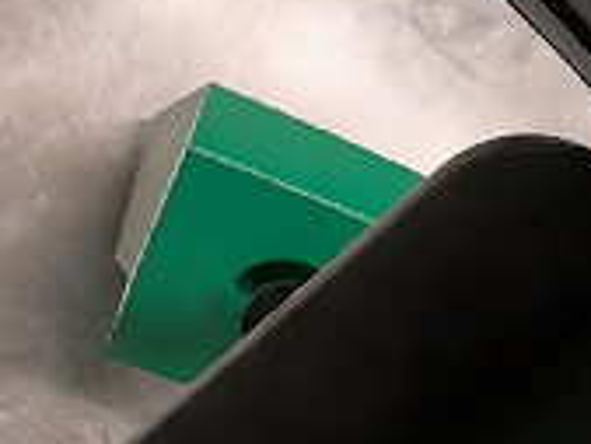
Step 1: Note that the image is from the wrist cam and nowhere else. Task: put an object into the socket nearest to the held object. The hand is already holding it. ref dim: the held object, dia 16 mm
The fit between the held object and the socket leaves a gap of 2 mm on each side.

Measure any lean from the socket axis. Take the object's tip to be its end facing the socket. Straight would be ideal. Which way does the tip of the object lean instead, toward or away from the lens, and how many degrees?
Away from the lens, 15°

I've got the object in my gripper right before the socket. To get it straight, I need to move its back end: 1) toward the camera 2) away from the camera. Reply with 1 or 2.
2
